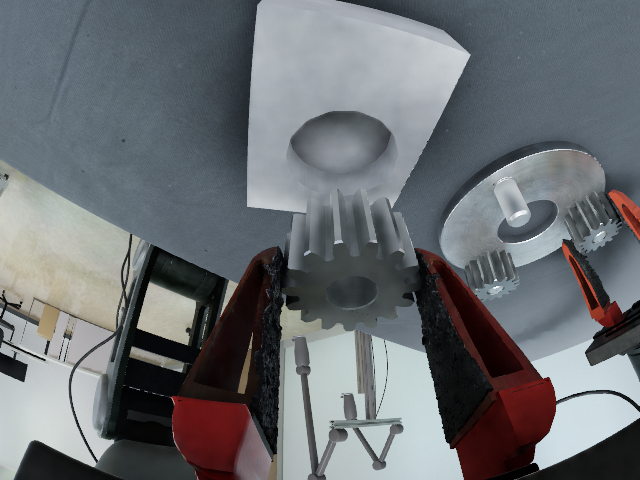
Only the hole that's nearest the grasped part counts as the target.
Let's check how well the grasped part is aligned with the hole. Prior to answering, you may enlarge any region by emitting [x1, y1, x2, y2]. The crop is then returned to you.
[130, 50, 500, 420]
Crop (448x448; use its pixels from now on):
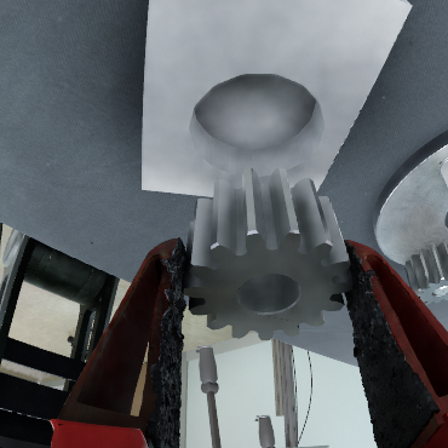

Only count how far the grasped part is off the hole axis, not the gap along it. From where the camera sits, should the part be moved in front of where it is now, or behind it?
in front

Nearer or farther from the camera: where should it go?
nearer

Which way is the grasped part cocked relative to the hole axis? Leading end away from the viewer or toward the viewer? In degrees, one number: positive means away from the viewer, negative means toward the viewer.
+14

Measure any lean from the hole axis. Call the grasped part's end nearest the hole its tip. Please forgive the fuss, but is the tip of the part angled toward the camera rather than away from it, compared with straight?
No

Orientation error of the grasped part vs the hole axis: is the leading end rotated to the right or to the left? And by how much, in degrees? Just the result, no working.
1 deg left

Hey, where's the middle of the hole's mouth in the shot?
(257, 130)

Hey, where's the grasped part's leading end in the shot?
(262, 228)

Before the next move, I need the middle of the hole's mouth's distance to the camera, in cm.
12.1 cm

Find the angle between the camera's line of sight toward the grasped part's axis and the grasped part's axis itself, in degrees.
41

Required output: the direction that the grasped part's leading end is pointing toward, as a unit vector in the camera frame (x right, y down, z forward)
[0.00, -0.66, 0.75]

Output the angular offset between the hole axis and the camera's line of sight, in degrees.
40

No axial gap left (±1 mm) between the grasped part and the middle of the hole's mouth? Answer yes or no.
No

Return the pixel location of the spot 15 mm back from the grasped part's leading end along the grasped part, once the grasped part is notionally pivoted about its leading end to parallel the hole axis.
(265, 273)

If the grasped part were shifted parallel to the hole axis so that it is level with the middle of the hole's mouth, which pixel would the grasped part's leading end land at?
(257, 156)

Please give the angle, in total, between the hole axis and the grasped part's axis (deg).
14
